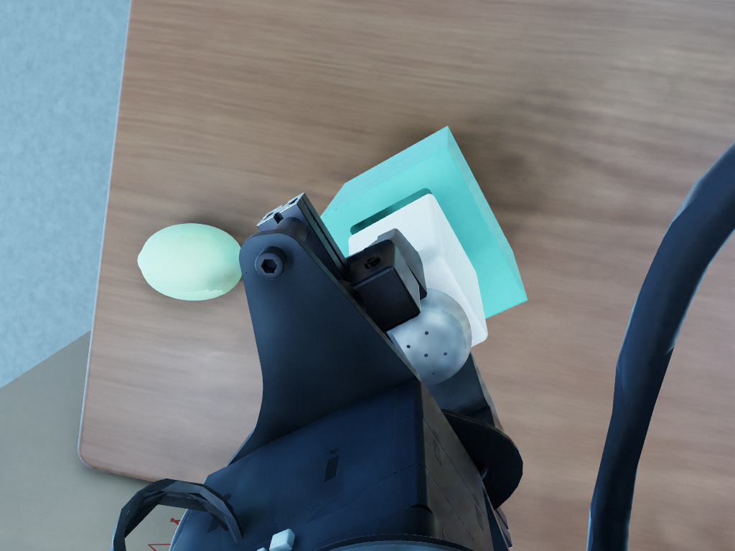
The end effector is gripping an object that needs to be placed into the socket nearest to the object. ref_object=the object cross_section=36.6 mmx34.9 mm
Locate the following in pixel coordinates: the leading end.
(412, 256)
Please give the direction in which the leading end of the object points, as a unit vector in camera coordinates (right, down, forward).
[0.03, -0.36, 0.93]
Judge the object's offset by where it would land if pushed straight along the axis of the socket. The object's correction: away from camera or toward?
Away from the camera.
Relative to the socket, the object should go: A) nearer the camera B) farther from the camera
B
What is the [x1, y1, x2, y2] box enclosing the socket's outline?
[347, 185, 472, 304]
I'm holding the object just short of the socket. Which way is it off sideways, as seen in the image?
Right.
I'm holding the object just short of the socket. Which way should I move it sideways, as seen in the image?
Left.
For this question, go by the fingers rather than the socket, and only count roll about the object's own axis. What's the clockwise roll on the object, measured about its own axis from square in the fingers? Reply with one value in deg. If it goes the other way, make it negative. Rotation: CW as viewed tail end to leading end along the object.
0
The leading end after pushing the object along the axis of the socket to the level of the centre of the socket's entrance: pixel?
(415, 241)
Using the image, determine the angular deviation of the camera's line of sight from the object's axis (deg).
20°
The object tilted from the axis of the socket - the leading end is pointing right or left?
left
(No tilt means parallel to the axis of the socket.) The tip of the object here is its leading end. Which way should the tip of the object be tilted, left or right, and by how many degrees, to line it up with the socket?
Right, 5 degrees
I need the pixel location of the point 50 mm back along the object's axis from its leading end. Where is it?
(420, 314)
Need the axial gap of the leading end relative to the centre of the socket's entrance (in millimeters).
18 mm
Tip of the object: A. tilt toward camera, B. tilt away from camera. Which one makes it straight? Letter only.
A
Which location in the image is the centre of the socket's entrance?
(410, 247)
